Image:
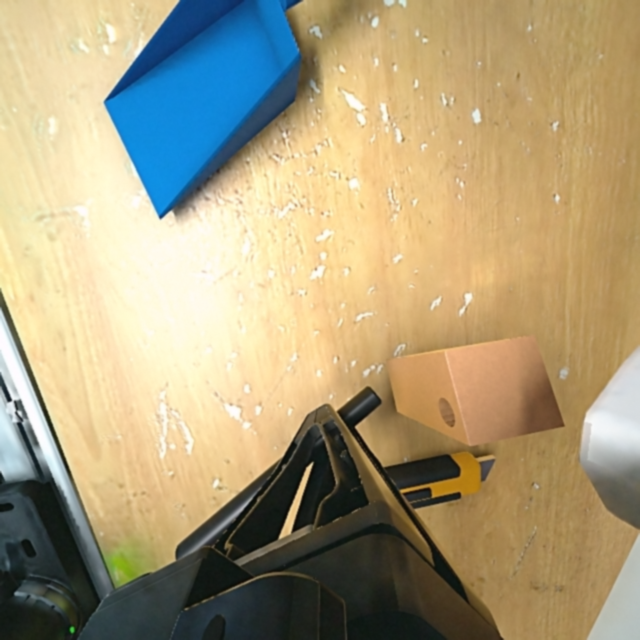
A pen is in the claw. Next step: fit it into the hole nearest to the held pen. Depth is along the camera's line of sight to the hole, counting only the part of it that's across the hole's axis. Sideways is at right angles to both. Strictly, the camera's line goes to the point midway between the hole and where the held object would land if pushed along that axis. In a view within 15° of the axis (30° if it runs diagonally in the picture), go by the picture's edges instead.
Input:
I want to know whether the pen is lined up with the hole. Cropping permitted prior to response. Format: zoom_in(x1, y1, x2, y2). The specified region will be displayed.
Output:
zoom_in(320, 310, 500, 490)
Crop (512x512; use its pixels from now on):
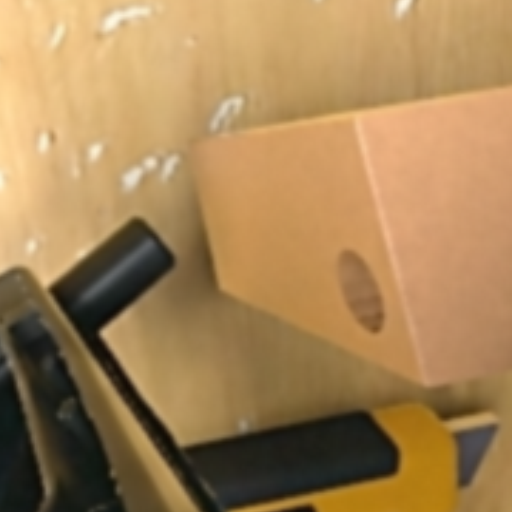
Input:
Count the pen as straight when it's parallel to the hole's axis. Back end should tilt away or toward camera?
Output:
toward
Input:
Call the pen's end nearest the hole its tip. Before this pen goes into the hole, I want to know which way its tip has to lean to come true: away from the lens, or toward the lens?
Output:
Away from the lens
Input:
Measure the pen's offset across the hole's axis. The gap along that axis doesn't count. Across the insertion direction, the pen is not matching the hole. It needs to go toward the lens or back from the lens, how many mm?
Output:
Toward the lens, 5 mm.
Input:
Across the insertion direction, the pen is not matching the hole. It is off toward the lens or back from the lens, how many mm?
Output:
Back from the lens, 5 mm.
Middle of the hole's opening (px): x=359, y=290
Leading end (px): x=158, y=236
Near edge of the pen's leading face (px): x=159, y=237
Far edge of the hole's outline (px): x=341, y=291
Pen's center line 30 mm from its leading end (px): x=22, y=351
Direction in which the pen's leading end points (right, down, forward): [0.77, -0.64, 0.03]
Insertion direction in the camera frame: [0.98, -0.16, 0.07]
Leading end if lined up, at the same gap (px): x=187, y=324
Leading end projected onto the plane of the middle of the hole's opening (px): x=317, y=206
